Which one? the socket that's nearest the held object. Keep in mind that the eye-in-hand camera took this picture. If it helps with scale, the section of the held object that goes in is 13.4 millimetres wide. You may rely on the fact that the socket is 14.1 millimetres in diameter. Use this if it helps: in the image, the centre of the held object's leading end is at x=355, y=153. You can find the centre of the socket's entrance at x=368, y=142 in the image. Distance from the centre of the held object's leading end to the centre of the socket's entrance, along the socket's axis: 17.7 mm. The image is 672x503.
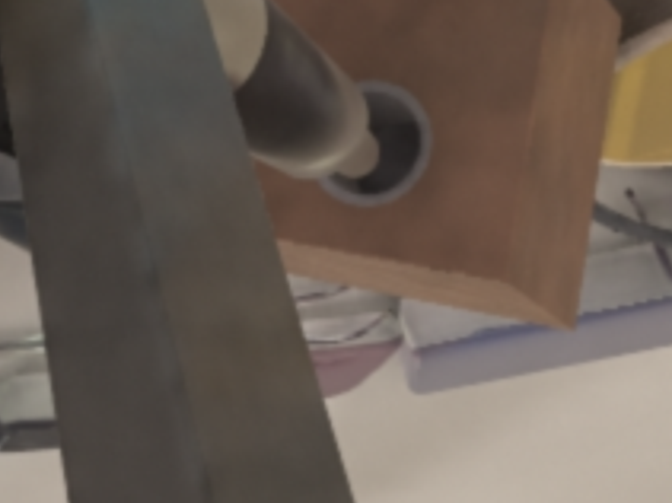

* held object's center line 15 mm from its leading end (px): x=305, y=117
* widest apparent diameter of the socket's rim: 107 px
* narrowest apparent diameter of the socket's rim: 100 px
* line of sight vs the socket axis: 26°
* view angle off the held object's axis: 26°
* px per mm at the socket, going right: 7.4
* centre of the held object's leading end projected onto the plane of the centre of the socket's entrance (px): x=406, y=190
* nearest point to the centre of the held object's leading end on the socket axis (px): x=316, y=102

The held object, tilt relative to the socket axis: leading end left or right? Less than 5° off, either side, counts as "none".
none

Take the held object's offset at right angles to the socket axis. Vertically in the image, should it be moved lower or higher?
Higher

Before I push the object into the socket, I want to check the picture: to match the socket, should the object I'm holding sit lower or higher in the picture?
higher
